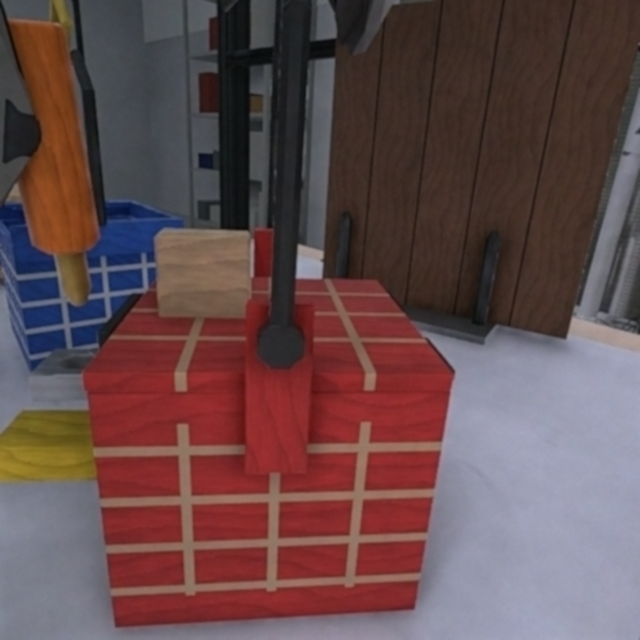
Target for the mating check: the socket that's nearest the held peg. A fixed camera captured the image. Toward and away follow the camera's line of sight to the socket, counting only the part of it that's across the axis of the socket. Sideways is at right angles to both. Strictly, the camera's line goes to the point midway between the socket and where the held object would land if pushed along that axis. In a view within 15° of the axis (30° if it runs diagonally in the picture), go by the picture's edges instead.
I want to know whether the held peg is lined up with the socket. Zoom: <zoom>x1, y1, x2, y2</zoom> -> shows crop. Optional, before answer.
<zoom>0, 130, 300, 430</zoom>
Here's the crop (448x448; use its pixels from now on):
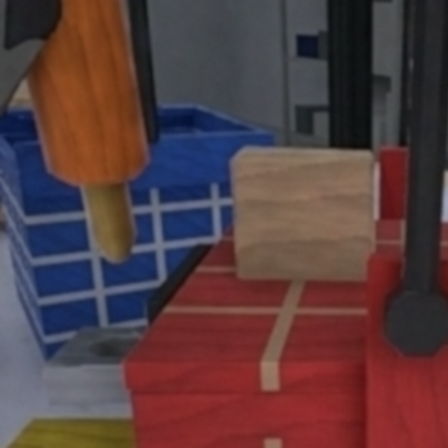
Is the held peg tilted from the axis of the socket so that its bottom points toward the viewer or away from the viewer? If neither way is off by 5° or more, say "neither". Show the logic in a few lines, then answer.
If it were straight, the held peg would be seen about 73° from end-on
It's seen about 64° from end-on
Its rear end leans 73 - 64 = 9° toward the viewer, so its bottom points away from the viewer
=> Away
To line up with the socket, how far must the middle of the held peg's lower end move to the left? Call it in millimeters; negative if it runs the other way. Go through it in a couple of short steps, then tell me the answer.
Bottom at [119, 259], socket at [118, 345]
Gap along the axis ≈ 15.4 mm
Pushed straight in, it lands at [129, 344]
Its miss has a component of 11.0 px to the right
Scale that way ≈ 6.54 px/mm
Offset = 11.0 / 6.54 = 1.7 mm
=> 1.7
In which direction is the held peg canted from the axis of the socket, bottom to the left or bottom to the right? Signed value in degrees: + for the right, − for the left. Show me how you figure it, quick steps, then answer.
Bottom at [119, 259]
30 mm back along its center line: [81, 73]
If it were straight, that would be at [97, 68]
The difference has a component of 16.1 px to the left
At about 7.69 px/mm, that's 16.1 / 7.69 = 2.1 mm
Its rear end leans asin(2.1 / 30) = 4° that way, so its bottom points to the right
=> 4
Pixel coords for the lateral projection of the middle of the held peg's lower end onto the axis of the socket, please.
[107, 259]
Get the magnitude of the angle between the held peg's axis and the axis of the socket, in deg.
9
